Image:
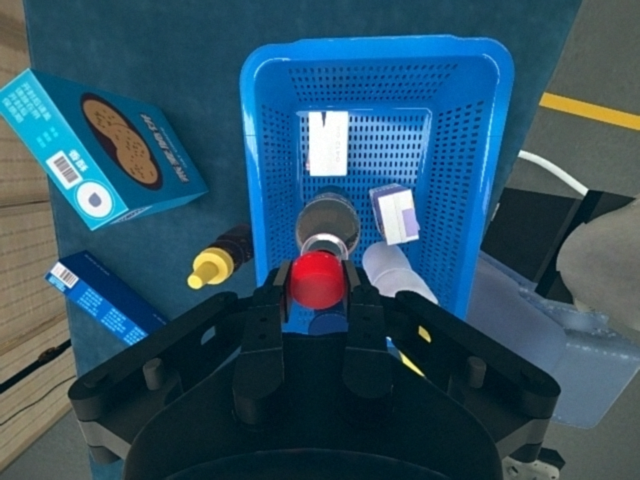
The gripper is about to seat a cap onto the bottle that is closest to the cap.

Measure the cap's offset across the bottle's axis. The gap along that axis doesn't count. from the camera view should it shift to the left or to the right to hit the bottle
to the right

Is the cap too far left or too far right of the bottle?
left

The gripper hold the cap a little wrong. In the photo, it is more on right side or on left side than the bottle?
Left side

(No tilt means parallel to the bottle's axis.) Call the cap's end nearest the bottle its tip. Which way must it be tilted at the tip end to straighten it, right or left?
right

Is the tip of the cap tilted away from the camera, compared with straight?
No
